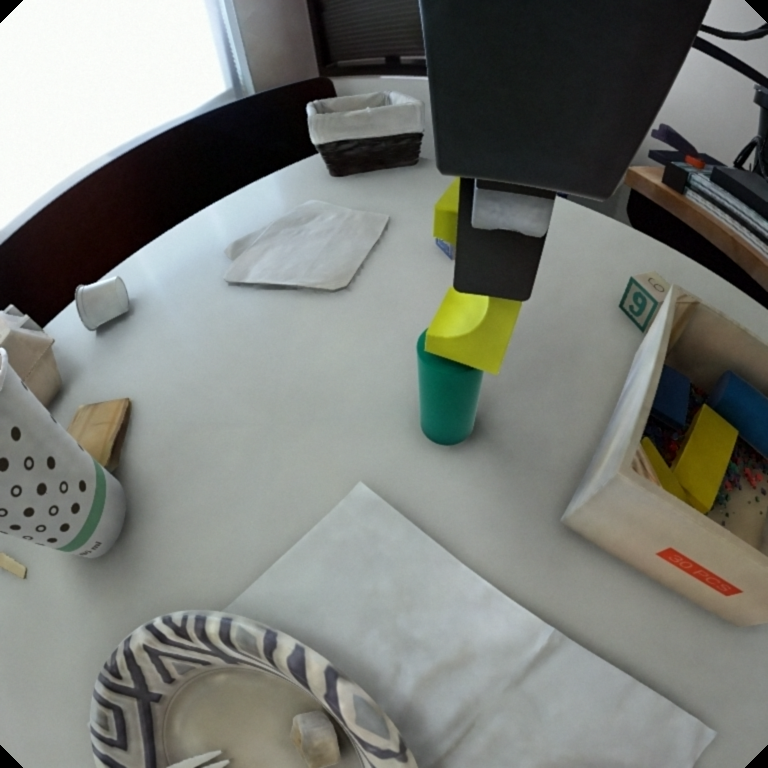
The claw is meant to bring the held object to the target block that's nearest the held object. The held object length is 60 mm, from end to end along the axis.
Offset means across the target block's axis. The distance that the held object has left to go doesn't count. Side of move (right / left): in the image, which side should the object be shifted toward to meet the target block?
Left
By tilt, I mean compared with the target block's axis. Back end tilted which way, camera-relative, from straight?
Toward the camera.
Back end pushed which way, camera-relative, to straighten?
Away from the camera.
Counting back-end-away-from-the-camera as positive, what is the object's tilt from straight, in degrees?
-2 degrees
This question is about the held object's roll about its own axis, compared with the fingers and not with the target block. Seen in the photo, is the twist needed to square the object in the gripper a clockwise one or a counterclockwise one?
It's a counterclockwise twist.
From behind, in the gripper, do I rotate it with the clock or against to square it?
against
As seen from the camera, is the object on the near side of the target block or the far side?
far
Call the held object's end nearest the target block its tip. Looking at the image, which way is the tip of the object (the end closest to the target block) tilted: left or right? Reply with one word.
left
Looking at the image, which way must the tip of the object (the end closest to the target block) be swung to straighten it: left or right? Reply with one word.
right
